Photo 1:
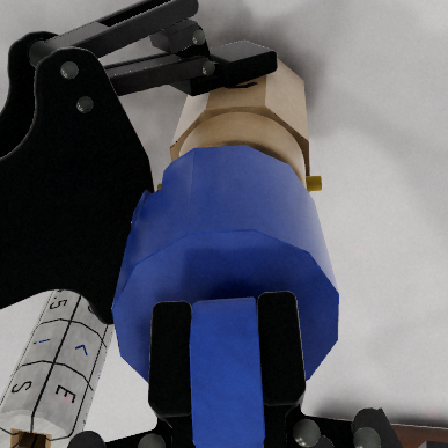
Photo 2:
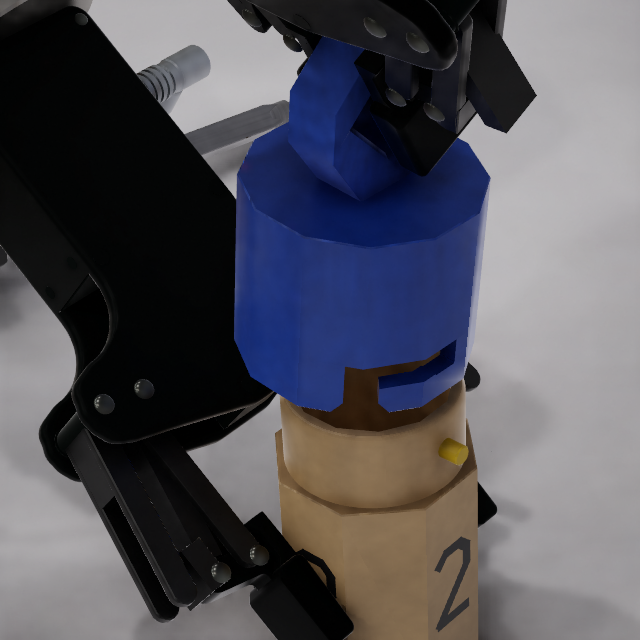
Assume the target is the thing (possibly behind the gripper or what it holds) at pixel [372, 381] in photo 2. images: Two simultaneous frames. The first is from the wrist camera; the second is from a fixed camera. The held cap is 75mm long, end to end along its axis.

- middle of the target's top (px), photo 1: [238, 201]
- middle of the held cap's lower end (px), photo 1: [226, 226]
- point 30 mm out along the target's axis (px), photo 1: [232, 265]
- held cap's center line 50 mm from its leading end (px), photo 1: [228, 355]
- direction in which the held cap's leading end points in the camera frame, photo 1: [-0.07, -0.48, 0.87]
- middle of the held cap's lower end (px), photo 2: [354, 341]
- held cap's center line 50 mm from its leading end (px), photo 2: [366, 135]
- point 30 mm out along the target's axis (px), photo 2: [367, 262]
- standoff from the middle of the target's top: 10.1 mm
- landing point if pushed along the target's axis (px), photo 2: [356, 380]
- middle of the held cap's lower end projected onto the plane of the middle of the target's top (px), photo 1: [228, 207]

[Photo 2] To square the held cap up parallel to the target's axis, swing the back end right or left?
left

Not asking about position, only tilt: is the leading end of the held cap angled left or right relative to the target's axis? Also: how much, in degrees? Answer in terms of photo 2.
left, 4.6°

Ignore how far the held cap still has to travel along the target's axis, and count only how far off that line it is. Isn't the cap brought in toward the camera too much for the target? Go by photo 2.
No

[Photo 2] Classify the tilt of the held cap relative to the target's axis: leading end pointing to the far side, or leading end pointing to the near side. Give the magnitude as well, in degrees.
far side, 1.7°

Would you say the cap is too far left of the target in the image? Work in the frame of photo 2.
Yes

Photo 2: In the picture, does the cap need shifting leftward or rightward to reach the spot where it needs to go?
It needs shifting rightward.
